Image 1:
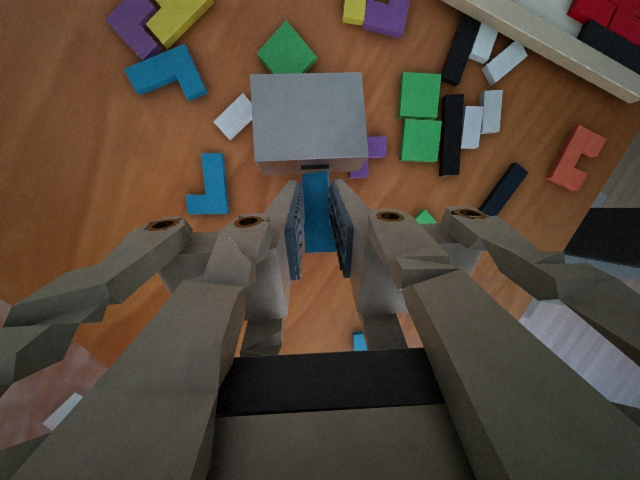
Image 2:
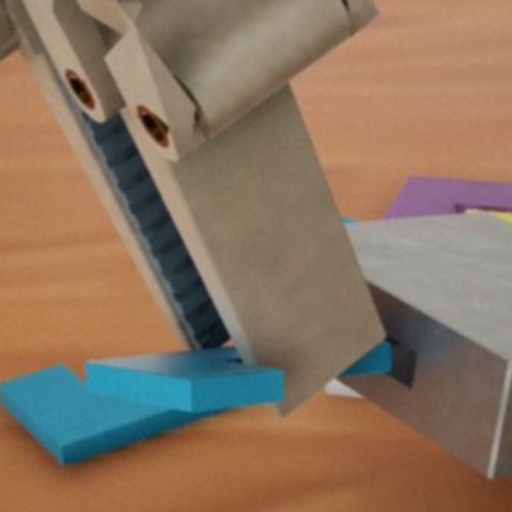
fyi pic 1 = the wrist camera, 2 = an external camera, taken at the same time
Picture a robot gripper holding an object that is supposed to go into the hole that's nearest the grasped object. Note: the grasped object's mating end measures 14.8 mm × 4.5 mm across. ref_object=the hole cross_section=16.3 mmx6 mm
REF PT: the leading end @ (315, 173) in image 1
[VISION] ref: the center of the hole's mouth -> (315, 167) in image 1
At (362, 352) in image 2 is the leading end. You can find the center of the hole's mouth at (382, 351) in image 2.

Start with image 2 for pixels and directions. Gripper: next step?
Turn the object 17 degrees clockwise, as seen from its rear end. Then slide it straight in.
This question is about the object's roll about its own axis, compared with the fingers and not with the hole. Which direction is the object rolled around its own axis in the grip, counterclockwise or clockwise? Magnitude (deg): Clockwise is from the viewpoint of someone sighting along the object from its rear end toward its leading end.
16 degrees counterclockwise
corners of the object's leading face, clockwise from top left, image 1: (301, 173), (327, 170), (328, 173), (304, 176)
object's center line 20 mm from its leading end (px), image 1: (316, 208)
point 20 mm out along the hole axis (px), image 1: (317, 201)
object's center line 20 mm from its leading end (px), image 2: (254, 364)
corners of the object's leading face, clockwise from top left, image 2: (333, 334), (390, 341), (391, 371), (334, 363)
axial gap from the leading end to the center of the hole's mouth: 0.39 cm
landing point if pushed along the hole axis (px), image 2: (381, 350)
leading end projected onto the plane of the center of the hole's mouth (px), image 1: (314, 166)
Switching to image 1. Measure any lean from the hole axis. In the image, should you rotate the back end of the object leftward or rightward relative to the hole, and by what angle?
Rightward, 2°
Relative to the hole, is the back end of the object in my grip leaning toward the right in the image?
No
